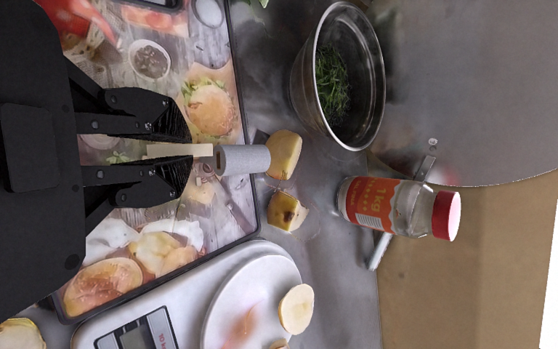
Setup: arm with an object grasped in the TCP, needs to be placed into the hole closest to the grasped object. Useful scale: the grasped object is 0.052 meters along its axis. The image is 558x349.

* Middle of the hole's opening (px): (218, 160)
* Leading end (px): (212, 149)
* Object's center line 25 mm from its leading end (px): (182, 150)
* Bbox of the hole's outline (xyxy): [216, 152, 220, 168]
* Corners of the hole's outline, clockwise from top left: (216, 152), (219, 152), (220, 168), (217, 168)
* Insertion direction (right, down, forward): [0.75, -0.08, 0.65]
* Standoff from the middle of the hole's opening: 6 mm
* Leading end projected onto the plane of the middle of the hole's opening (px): (219, 149)
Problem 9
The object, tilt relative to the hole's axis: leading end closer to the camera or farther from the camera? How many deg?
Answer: 17.3° closer
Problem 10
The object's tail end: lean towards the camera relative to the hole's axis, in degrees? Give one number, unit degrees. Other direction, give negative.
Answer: -17.3
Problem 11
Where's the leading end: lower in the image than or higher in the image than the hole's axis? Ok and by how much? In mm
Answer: 10 mm higher
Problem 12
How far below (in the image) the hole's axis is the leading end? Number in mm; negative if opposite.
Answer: -10
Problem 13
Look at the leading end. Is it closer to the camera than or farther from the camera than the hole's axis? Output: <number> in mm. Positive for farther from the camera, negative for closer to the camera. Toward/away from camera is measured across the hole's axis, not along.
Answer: -3
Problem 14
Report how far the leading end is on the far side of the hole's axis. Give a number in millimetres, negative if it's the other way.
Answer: -3
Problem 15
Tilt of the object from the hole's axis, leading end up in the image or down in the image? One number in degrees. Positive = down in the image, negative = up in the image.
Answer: 0.0
